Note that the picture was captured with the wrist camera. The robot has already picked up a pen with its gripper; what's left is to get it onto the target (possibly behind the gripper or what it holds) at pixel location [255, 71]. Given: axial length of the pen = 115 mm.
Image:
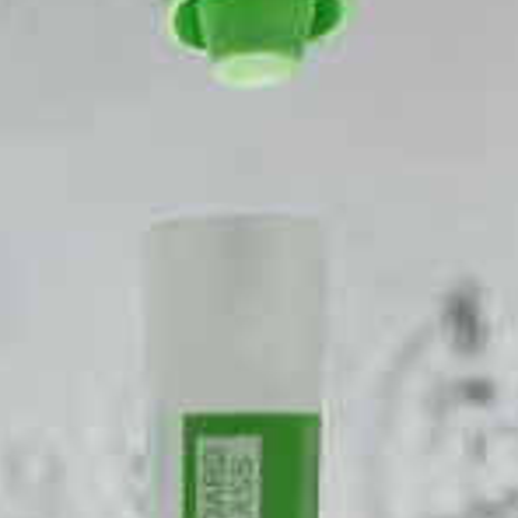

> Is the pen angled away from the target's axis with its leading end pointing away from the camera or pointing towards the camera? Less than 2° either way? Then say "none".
towards
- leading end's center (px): [235, 227]
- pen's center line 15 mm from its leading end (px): [232, 383]
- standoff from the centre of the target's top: 15.7 mm
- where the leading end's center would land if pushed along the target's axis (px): [237, 72]
